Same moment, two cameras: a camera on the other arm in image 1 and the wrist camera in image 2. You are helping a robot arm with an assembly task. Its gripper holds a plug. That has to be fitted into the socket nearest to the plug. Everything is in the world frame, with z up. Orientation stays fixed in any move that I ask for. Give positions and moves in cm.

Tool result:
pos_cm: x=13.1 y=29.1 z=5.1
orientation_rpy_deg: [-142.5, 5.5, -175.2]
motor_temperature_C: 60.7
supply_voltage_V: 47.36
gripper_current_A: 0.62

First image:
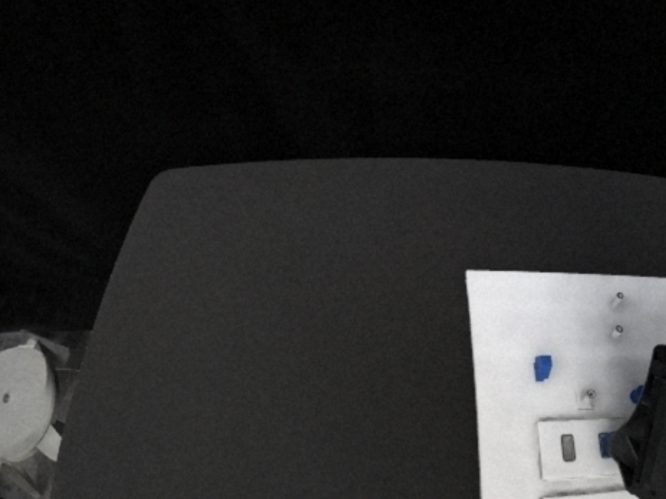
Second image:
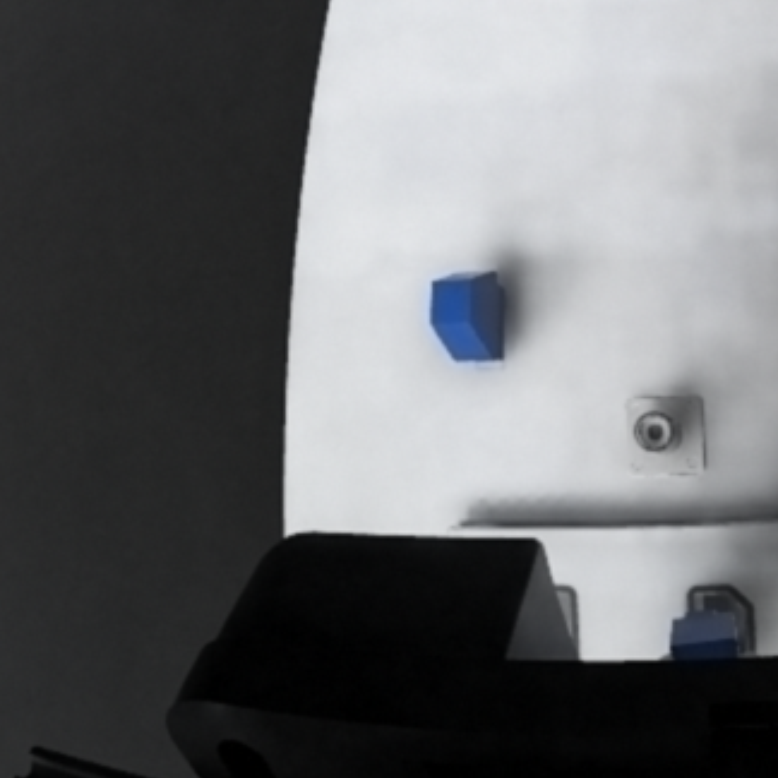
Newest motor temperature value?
60.7 C
